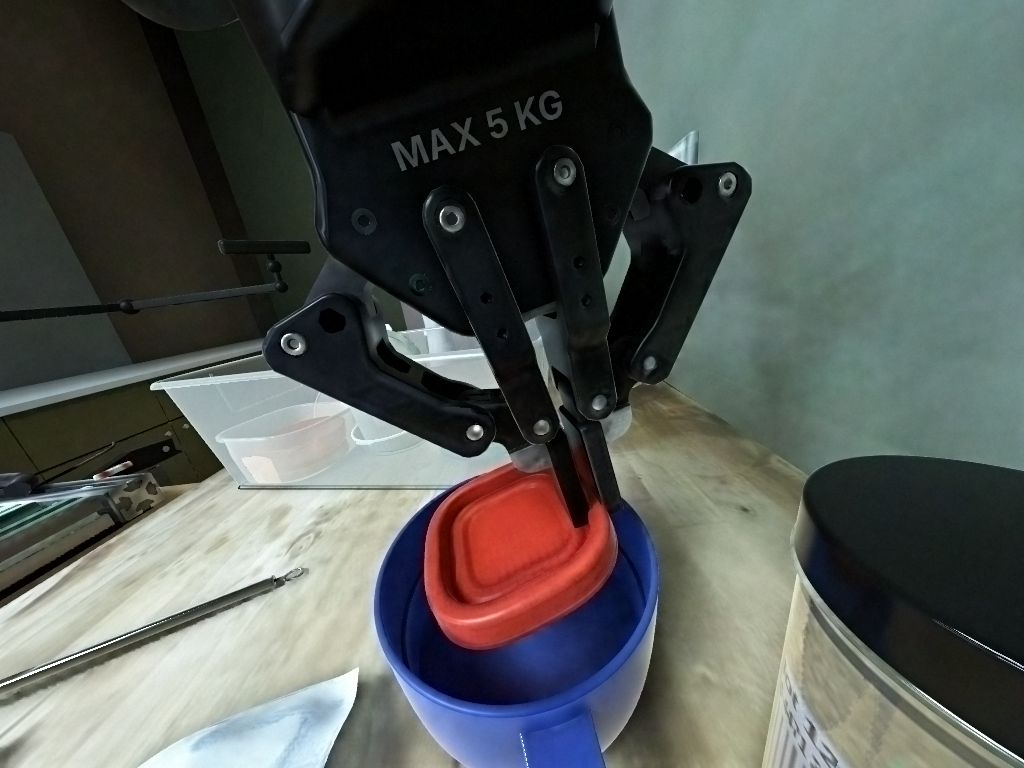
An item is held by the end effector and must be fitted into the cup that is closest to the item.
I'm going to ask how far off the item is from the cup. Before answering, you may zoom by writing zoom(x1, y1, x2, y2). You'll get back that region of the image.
zoom(230, 168, 830, 768)
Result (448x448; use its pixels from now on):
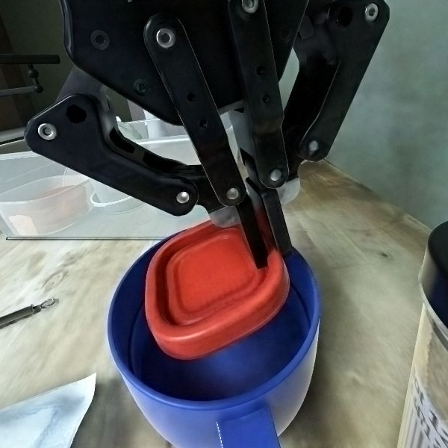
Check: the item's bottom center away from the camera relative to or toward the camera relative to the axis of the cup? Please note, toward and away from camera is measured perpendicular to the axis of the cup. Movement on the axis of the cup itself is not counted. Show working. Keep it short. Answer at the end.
Bottom at (216, 271), cup at (211, 277)
Gap along the axis ≈ 7.6 mm
Pushed straight in, it lands at (217, 282)
Its miss has a component of 6.2 px toward the camera
Scale that way ≈ 1.47 px/mm
Offset = 6.2 / 1.47 = 4.2 mm
=> toward
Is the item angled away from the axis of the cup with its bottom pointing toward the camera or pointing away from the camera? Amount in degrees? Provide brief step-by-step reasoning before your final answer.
Bottom at (216, 271)
10 mm back along its center line: (209, 257)
If it were straight, that would be at (213, 255)
The difference has a component of 0.5 px toward the camera
At about 1.37 px/mm, that's 0.5 / 1.37 = 0.4 mm
Its top leans asin(0.4 / 10) = 2° that way, so its bottom points away from the camera
=> away, 2 deg
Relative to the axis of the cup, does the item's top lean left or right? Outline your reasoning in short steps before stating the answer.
Bottom at (216, 271)
10 mm back along its center line: (209, 257)
If it were straight, that would be at (213, 255)
The difference has a component of 4.0 px left
At about 1.98 px/mm, that's 4.0 / 1.98 = 2.0 mm
Its top leans asin(2.0 / 10) = 12° that way, so its bottom points right
=> left
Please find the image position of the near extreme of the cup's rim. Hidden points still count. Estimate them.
(229, 397)
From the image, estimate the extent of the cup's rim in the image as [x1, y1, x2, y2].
[112, 223, 314, 399]
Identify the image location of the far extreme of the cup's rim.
(203, 225)
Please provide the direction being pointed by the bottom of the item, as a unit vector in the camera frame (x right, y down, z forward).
[0.33, 0.88, 0.34]
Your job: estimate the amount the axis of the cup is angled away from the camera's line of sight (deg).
46 deg
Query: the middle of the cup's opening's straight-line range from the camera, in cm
14.0 cm
